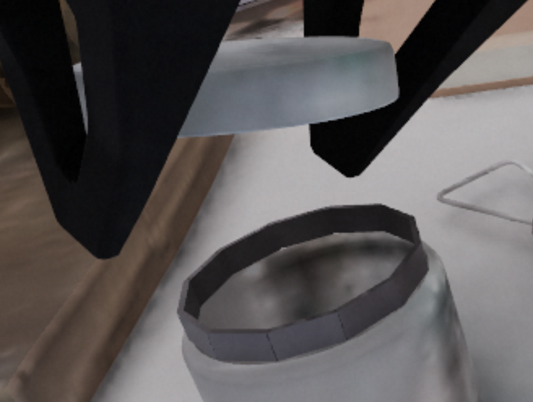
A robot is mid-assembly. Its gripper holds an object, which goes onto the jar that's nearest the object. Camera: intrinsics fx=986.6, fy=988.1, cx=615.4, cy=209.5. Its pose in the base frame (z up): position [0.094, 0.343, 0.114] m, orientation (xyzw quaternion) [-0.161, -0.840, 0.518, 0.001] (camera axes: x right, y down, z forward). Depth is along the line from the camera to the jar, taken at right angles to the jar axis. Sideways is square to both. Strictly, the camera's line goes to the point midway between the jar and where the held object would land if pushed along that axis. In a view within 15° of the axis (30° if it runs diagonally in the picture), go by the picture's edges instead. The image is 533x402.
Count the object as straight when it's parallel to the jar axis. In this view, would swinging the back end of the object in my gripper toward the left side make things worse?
No
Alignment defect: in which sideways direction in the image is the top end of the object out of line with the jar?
Right
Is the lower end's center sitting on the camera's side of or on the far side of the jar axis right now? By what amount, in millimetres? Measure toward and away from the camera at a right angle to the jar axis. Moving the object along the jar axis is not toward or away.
6 mm to the camera's side
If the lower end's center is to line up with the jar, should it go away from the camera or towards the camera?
Away
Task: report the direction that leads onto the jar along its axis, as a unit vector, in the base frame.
[0.00, 0.00, -1.00]
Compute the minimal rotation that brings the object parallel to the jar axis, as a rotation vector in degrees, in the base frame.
[-10, 10, 0]
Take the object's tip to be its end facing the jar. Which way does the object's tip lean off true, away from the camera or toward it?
Toward
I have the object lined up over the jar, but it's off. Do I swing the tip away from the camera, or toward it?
Away from the camera.
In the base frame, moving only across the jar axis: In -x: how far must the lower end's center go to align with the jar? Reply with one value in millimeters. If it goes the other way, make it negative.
-1
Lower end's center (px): (243,107)
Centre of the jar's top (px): (301,262)
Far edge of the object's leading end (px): (232,89)
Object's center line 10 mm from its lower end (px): (236,56)
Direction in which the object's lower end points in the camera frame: [0.05, 0.96, 0.27]
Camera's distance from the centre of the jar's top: 23.1 cm
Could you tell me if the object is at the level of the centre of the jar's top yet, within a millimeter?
No
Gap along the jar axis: 39 mm
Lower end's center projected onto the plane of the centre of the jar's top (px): (305,273)
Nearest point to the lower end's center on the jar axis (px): (241,99)
